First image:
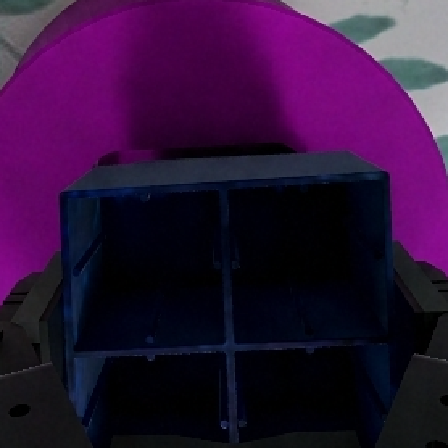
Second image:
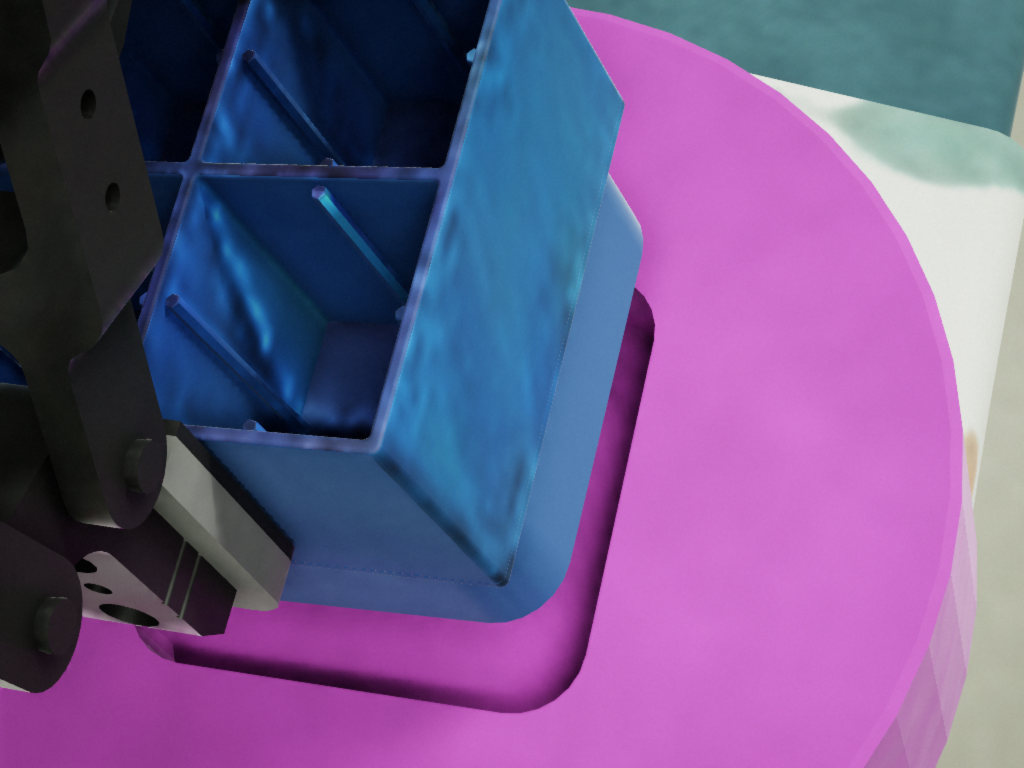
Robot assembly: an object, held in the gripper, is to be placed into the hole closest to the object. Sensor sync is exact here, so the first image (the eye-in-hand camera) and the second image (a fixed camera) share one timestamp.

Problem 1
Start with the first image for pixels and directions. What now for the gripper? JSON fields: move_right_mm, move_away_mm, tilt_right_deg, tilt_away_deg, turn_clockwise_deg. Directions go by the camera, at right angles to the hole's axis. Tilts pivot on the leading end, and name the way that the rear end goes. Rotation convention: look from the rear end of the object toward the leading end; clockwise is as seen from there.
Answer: {"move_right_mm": -6.5, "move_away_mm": -0.4, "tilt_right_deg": 0, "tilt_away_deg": 8, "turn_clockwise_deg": -1}
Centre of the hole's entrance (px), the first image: (201, 250)
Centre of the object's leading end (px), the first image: (225, 264)
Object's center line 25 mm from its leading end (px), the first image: (226, 294)
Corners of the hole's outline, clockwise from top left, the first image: (86, 153), (303, 140), (311, 343), (105, 353)
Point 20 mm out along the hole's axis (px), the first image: (200, 282)
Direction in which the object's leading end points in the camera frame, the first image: [0.03, -0.03, 1.00]
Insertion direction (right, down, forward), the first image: [0.02, -0.17, 0.99]
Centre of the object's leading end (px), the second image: (394, 392)
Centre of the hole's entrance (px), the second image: (393, 465)
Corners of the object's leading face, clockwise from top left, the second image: (256, 189), (656, 198), (555, 631), (133, 585)
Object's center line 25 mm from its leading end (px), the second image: (309, 299)
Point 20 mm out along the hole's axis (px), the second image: (349, 399)
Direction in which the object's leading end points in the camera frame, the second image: [0.35, 0.44, 0.83]
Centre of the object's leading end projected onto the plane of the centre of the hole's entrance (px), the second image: (410, 419)
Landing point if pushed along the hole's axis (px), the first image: (224, 251)
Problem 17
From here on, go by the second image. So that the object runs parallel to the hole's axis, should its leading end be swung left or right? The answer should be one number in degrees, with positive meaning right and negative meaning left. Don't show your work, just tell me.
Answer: -7.8
